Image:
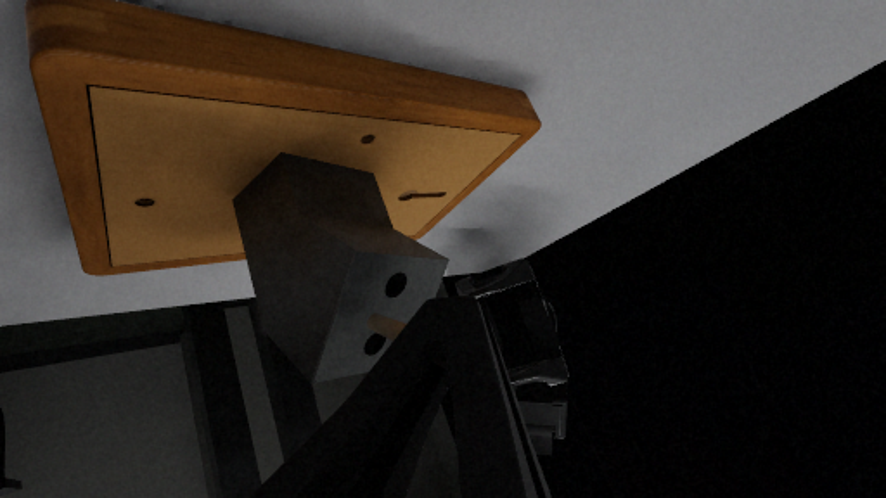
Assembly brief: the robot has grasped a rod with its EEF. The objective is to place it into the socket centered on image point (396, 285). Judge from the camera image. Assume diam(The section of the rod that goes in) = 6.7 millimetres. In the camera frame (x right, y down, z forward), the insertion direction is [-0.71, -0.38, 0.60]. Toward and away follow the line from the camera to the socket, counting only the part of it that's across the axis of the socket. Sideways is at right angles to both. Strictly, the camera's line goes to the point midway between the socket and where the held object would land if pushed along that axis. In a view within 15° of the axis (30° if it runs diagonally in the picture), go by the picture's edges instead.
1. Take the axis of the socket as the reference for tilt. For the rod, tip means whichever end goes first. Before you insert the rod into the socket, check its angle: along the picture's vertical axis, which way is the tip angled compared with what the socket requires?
Down
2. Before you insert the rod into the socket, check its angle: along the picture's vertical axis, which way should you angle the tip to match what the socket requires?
Up
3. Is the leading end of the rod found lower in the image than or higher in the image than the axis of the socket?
Lower
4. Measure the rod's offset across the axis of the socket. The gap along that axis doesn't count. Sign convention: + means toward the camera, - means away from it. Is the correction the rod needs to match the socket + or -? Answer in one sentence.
The correction is -.
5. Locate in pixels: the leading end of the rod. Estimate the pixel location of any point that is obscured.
(373, 321)
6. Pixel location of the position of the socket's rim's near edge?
(389, 279)
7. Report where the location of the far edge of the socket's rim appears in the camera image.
(403, 290)
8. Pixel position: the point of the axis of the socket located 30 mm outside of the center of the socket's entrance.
(465, 332)
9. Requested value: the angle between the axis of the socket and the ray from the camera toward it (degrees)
50.4°
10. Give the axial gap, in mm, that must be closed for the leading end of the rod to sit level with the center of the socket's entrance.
6.2 mm
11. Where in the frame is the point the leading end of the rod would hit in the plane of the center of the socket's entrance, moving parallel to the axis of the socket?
(360, 311)
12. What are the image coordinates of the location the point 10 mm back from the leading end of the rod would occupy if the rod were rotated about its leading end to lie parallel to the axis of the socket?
(394, 338)
